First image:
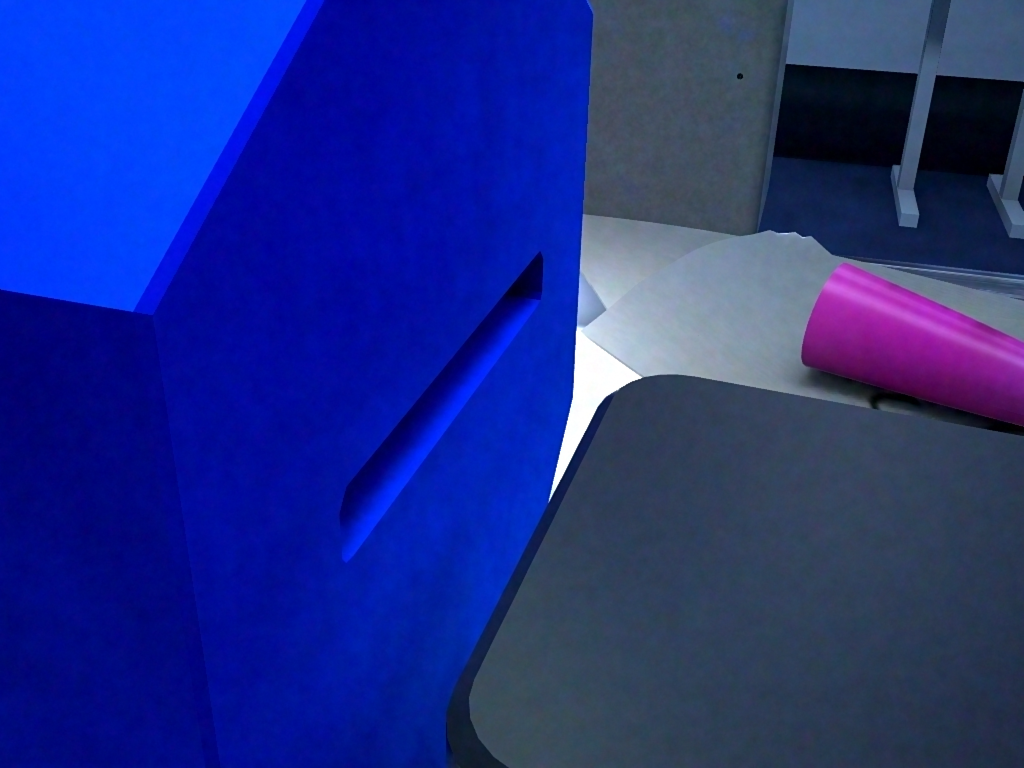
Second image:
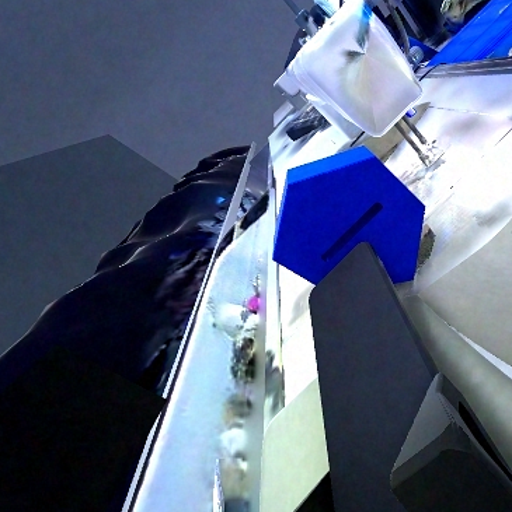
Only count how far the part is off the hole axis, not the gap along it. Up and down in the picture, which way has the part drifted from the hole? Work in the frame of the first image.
Down
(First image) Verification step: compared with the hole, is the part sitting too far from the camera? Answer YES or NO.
NO
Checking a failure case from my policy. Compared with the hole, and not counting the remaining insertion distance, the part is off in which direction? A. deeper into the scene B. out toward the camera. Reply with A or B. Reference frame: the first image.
B
